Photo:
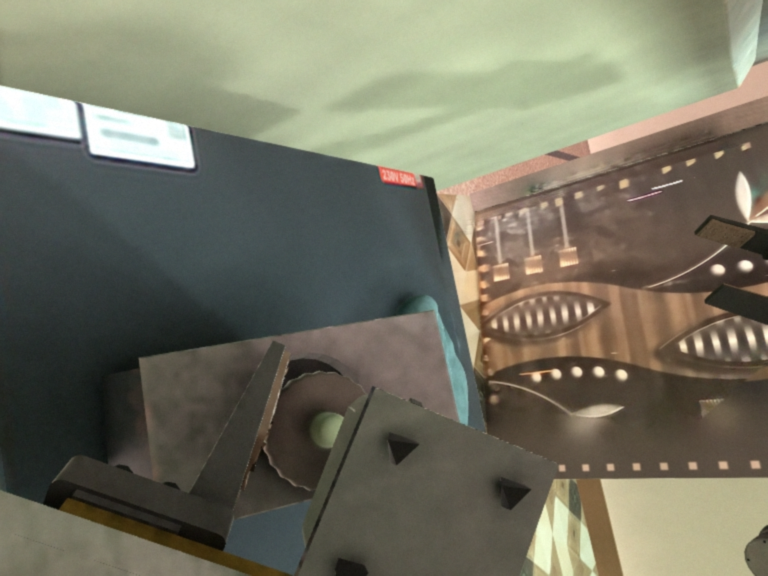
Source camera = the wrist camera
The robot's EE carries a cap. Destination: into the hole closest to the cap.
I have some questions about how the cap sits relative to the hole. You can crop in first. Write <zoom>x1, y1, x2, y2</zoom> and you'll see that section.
<zoom>220, 280, 500, 560</zoom>
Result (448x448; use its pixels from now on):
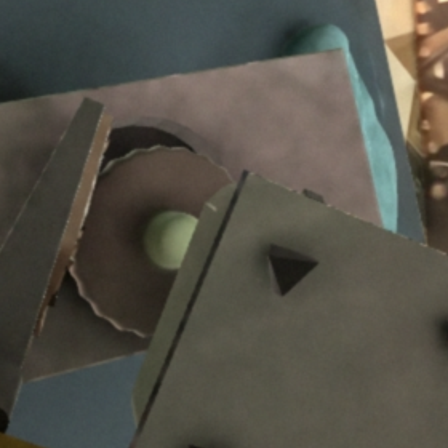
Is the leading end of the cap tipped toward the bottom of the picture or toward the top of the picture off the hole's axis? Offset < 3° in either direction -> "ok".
ok
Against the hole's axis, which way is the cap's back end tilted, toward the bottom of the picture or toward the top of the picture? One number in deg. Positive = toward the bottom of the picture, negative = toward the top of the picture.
1
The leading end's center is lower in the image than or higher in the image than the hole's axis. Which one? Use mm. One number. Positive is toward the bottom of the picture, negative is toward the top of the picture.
6.4
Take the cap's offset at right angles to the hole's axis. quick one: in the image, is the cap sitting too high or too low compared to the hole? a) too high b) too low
b
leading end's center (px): [158, 239]
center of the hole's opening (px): [146, 206]
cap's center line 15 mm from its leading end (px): [172, 239]
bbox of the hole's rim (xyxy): [53, 116, 234, 301]
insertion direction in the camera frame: [-0.27, 0.24, 0.93]
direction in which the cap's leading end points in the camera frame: [-0.28, 0.23, 0.93]
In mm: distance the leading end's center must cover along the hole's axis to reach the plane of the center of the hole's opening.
Hard to tell when looking along the axis: about 0 to 19 mm. A side view would settle it.
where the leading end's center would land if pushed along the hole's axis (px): [154, 239]
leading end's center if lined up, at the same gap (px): [149, 205]
